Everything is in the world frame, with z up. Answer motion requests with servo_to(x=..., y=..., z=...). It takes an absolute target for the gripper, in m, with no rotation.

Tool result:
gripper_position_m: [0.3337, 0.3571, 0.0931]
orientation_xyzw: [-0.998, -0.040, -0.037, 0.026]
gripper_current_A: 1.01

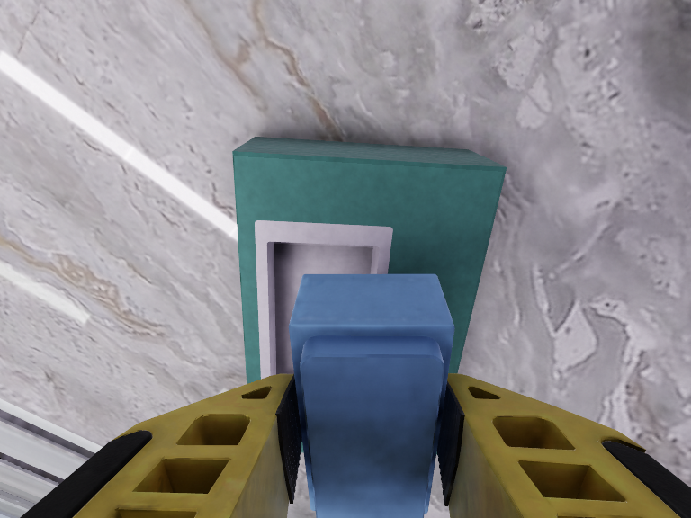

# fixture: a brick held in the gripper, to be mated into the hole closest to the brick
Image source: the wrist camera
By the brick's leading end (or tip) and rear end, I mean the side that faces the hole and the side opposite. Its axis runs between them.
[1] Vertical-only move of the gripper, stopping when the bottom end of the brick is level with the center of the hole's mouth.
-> servo_to(x=0.3337, y=0.3571, z=0.0662)
